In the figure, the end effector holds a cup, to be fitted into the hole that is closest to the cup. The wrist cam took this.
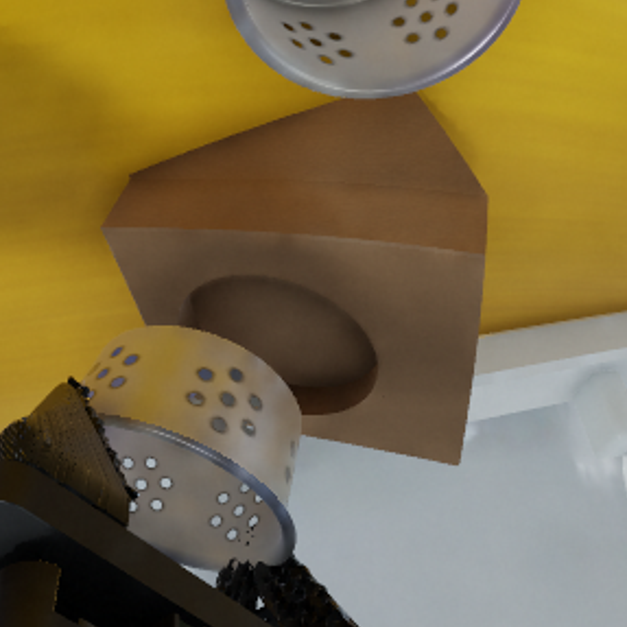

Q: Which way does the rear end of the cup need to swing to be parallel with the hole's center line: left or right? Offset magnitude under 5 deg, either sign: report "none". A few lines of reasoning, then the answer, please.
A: Leading end at (199, 395)
30 mm back along its center line: (162, 486)
If it were straight, that would be at (161, 486)
The difference has a component of 1.3 px right
At about 3.85 px/mm, that's 1.3 / 3.85 = 0.3 mm
Its rear end leans asin(0.3 / 30) = 1° that way, so its leading end points left
Answer: none
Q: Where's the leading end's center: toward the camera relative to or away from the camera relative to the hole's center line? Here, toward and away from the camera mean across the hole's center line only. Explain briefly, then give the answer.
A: Leading end at (199, 395), hole at (275, 351)
Gap along the axis ≈ 33.5 mm
Pushed straight in, it lands at (235, 310)
Its miss has a component of 23.7 px toward the camera
Scale that way ≈ 1.97 px/mm
Offset = 23.7 / 1.97 = 12.0 mm
Answer: Toward
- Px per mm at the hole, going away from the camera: 1.9
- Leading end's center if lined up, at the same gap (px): (245, 437)
